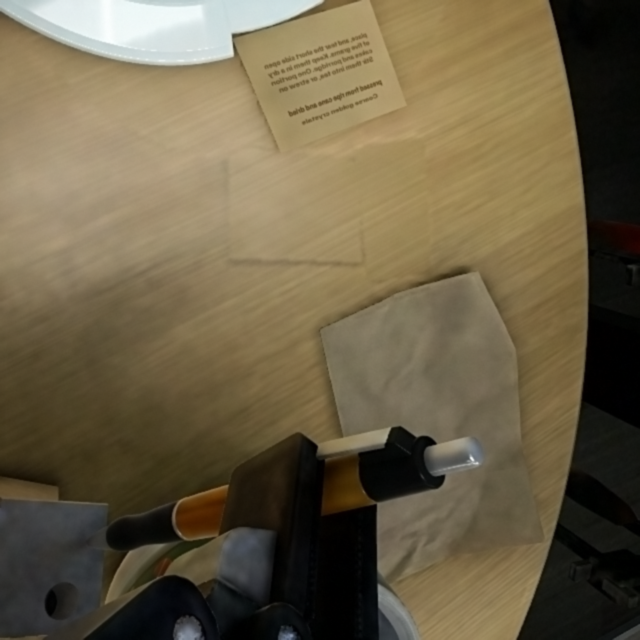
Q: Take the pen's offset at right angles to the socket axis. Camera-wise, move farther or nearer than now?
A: Nearer

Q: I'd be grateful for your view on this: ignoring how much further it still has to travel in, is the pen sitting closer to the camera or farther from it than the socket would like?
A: farther

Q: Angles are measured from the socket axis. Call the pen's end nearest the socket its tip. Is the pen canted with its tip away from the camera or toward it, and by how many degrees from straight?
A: Tip toward the camera, 5°

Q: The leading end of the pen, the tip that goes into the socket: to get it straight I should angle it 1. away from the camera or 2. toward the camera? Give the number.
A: 1

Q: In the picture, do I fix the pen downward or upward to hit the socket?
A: Fix it downward in the picture.

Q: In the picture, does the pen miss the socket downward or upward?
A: It misses upward in the picture.
